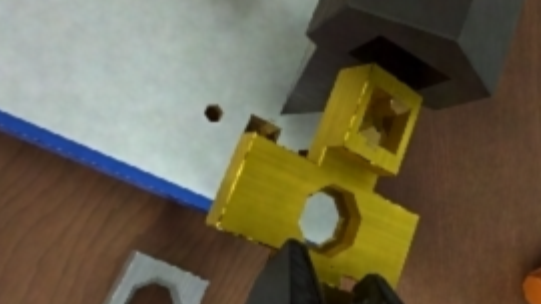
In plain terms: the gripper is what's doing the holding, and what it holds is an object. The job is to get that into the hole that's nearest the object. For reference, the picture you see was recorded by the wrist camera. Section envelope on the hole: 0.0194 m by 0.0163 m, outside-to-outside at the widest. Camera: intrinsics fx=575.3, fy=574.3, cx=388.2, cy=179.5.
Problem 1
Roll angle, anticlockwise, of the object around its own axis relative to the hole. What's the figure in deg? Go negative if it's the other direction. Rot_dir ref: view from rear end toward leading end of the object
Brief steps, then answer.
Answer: Across its leading end, its midline runs from (356, 65) to (406, 99)
Matched to the hole, that would run from (353, 66) to (409, 98)
So it's rolled about 10° clockwise
Answer: -10

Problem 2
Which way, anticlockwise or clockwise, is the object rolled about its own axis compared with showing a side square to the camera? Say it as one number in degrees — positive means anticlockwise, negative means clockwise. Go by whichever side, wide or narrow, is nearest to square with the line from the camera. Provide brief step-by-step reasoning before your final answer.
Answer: Across its leading end, its midline runs from (356, 65) to (406, 99)
Square to the camera, that would run from (349, 70) to (414, 95)
So it's rolled about 33° clockwise
Answer: -33

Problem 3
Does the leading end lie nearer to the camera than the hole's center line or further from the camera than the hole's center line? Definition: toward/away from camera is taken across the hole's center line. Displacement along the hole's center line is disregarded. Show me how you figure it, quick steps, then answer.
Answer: Leading end at (382, 83), hole at (398, 65)
Gap along the axis ≈ 3.3 mm
Pushed straight in, it lands at (386, 70)
Its miss has a component of 8.3 px further from the camera
Scale that way ≈ 1.79 px/mm
Offset = 8.3 / 1.79 = 4.6 mm
Answer: further

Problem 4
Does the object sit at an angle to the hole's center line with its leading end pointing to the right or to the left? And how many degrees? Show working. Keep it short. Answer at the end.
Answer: Leading end at (382, 83)
30 mm back along its center line: (338, 203)
If it were straight, that would be at (337, 203)
The difference has a component of 0.7 px to the right
At about 4.57 px/mm, that's 0.7 / 4.57 = 0.2 mm
Its rear end leans asin(0.2 / 30) = 0° that way
Answer: 0°
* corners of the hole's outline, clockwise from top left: (346, 53), (380, 34), (452, 79), (412, 92)
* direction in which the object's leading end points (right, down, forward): [0.32, -0.92, 0.22]
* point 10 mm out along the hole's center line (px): (383, 105)
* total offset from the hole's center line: 5.1 mm
